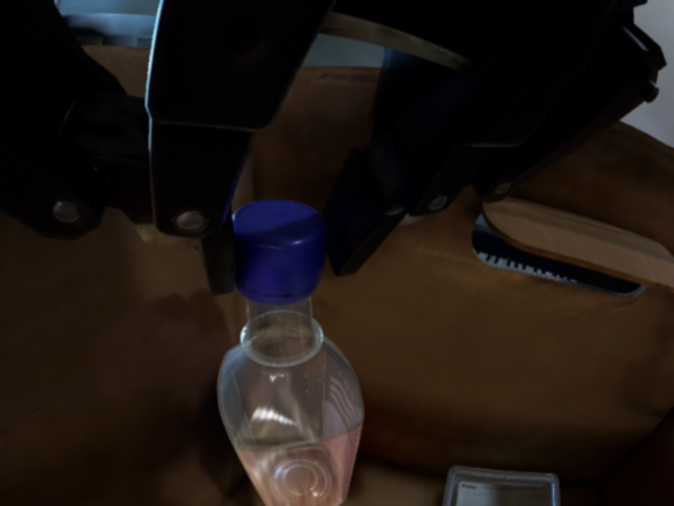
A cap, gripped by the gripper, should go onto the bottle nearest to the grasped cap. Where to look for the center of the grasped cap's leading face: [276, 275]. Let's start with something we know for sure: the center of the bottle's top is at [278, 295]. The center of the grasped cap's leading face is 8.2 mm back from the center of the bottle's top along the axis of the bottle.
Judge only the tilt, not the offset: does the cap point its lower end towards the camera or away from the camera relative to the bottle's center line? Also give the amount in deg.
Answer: away, 10°

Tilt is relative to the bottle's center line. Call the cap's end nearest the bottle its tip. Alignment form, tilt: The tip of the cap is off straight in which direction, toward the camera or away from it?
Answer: The tip is off straight by 10° away from the camera.

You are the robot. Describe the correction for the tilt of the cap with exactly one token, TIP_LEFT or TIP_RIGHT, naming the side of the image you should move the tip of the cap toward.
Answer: TIP_RIGHT

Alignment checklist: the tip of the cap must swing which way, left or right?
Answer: right

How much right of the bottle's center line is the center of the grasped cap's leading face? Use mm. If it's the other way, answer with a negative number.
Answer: 0

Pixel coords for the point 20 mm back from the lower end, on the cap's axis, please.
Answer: [277, 222]

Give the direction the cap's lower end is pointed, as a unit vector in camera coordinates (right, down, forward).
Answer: [-0.14, 0.82, 0.56]

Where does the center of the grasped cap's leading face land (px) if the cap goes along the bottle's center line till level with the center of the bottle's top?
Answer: [277, 295]
